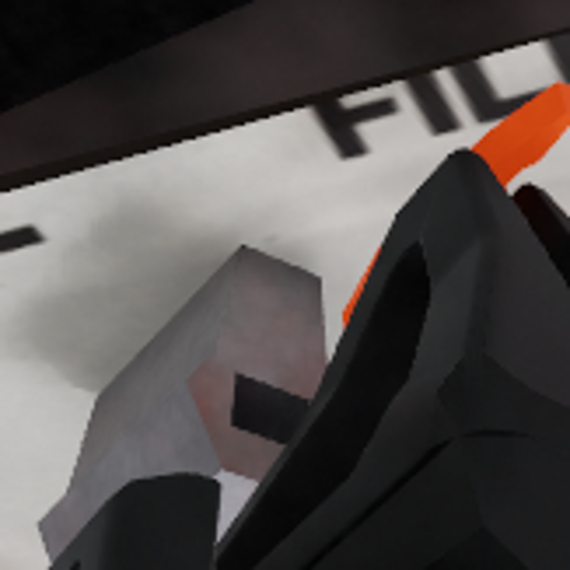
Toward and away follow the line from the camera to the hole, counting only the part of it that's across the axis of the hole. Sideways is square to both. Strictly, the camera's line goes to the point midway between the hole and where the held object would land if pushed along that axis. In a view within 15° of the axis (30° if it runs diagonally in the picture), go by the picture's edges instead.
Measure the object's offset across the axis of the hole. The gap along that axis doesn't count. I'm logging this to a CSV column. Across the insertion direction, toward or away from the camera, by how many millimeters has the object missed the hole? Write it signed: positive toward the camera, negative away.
-4
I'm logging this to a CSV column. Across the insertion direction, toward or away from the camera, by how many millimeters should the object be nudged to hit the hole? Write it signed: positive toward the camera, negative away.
4
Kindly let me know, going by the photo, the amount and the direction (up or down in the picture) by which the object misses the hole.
Up, 2 mm
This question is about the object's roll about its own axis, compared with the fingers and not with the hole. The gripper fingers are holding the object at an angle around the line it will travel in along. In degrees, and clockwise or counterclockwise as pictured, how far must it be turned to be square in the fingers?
10 degrees, clockwise
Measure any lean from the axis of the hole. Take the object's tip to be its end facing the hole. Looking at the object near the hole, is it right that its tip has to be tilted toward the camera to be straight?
No
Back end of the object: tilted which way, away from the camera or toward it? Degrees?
Away from the camera, 5°
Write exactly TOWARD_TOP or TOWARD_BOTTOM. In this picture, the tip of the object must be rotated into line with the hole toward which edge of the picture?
TOWARD_TOP
